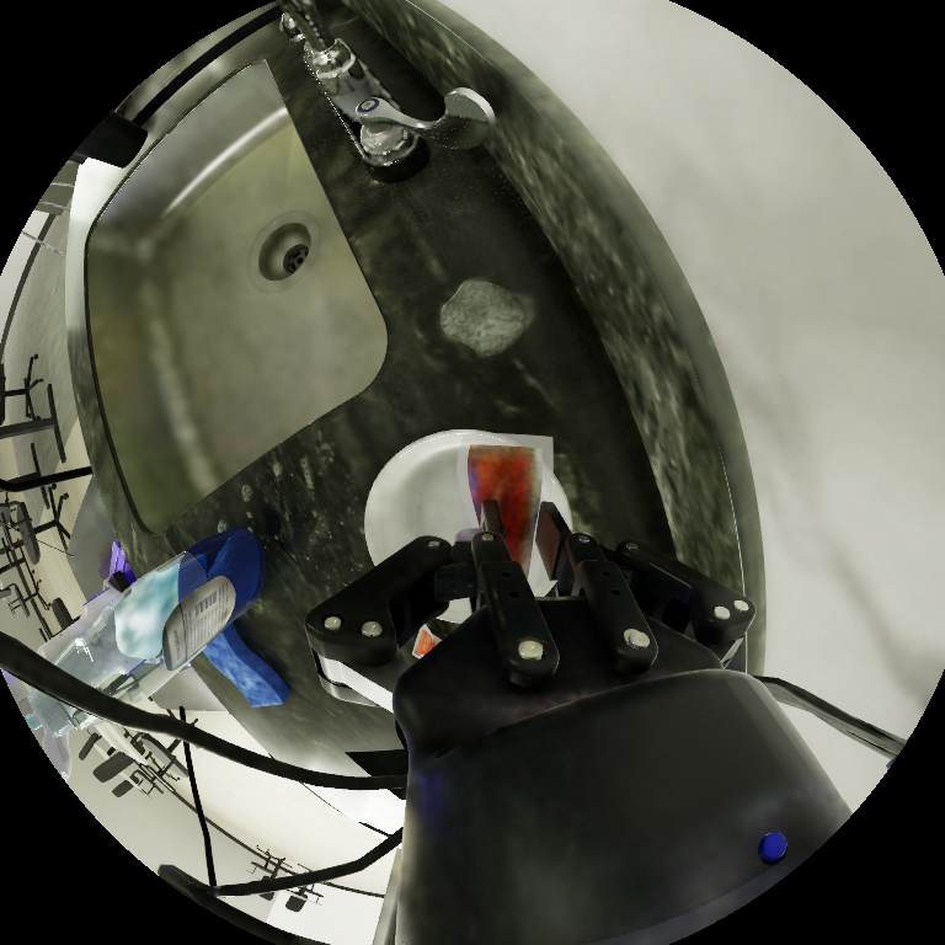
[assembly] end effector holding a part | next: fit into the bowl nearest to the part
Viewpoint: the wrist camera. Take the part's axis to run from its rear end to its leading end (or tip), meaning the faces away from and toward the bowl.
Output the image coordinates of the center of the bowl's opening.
(465, 537)
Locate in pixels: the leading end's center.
(497, 527)
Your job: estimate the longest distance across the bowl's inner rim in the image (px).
201 px
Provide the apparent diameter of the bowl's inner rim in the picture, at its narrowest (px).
185 px
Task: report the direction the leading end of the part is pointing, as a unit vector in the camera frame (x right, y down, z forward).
[-0.03, -0.12, 0.99]
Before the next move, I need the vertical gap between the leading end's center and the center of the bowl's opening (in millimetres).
14.5 mm
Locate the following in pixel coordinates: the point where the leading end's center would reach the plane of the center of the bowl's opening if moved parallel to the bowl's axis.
(497, 518)
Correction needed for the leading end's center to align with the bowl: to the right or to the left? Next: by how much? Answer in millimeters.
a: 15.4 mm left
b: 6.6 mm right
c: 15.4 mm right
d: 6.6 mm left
a
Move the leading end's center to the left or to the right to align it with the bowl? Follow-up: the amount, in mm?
Left, 15.4 mm
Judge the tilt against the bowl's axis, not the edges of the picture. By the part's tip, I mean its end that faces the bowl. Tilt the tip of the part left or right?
Right
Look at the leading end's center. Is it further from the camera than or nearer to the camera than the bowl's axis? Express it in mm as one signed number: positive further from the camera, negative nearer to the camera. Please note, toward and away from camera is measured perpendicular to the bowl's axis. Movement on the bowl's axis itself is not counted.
-14.5
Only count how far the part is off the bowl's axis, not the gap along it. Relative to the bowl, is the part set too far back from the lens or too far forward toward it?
Too far forward toward the lens, 14.5 mm.
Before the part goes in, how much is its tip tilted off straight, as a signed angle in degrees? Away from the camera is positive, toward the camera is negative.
+6°
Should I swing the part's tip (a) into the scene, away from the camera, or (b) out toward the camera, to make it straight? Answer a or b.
b
